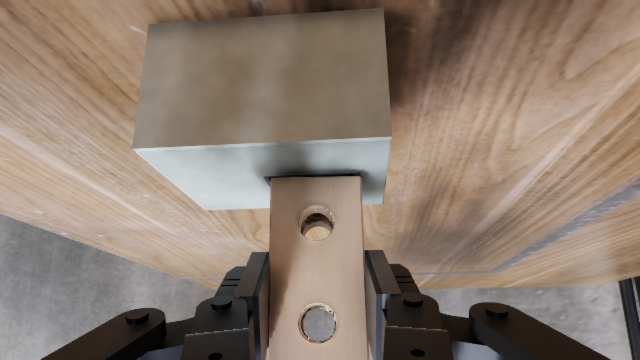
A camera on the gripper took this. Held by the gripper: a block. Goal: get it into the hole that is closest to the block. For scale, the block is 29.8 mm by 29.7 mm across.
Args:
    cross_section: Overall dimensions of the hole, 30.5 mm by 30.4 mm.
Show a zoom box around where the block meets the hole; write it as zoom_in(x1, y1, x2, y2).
zoom_in(130, 40, 450, 360)
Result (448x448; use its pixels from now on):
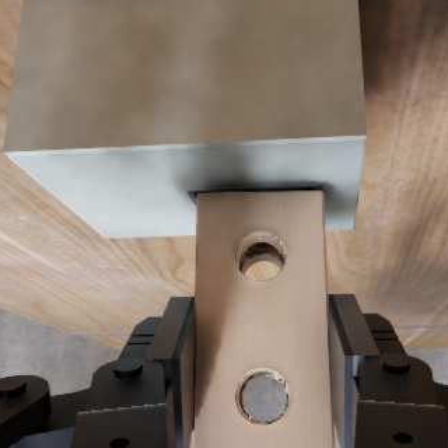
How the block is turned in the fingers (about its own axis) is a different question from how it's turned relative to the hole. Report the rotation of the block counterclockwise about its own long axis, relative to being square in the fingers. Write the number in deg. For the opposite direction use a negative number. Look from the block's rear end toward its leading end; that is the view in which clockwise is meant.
+1
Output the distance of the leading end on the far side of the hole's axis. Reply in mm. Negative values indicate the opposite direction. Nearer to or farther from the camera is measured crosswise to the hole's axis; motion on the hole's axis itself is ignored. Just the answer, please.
-6.5
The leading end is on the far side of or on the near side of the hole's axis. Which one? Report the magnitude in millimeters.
6.5 mm to the near side
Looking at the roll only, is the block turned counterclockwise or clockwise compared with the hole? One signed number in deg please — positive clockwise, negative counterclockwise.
+4
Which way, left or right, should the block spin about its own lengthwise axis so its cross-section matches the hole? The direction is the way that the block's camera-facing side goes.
left
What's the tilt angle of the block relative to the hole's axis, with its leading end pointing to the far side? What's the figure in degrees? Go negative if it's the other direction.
-1
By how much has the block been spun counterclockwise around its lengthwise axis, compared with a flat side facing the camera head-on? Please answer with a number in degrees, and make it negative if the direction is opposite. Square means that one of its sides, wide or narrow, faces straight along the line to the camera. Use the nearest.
+1
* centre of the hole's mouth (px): (260, 209)
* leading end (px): (261, 209)
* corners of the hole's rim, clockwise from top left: (192, 192), (317, 187), (318, 223), (213, 227)
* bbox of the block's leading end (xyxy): [196, 189, 323, 226]
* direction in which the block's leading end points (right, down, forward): [-0.01, -0.95, 0.32]
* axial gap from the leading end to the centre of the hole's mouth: 2.2 mm
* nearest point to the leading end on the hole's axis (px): (260, 217)
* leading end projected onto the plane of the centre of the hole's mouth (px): (261, 201)
